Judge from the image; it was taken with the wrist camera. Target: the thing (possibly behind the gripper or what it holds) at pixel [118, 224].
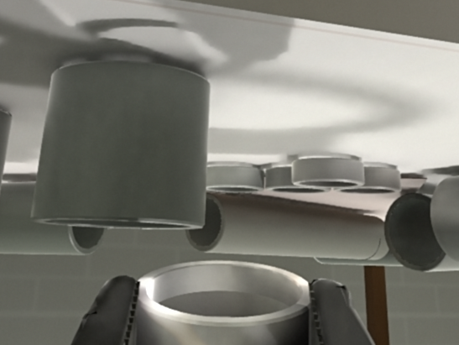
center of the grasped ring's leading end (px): (224, 287)
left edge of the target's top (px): (30, 221)
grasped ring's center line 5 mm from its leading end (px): (223, 325)
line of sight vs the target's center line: 87.6°
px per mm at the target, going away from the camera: 0.6
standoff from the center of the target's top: 7.9 mm
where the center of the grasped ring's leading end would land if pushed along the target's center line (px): (225, 227)
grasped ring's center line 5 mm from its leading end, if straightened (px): (222, 327)

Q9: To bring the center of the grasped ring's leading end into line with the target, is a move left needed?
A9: yes

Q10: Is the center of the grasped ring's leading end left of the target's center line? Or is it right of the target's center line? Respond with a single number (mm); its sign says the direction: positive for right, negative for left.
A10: 16.0

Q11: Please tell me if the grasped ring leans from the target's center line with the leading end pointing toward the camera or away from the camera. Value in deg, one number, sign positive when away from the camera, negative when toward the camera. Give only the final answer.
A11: -15.6

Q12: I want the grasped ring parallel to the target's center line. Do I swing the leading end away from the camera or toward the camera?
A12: away

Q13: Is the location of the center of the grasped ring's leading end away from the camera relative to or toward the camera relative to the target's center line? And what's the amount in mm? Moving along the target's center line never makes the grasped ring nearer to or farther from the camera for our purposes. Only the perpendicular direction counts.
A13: toward, 3.4 mm
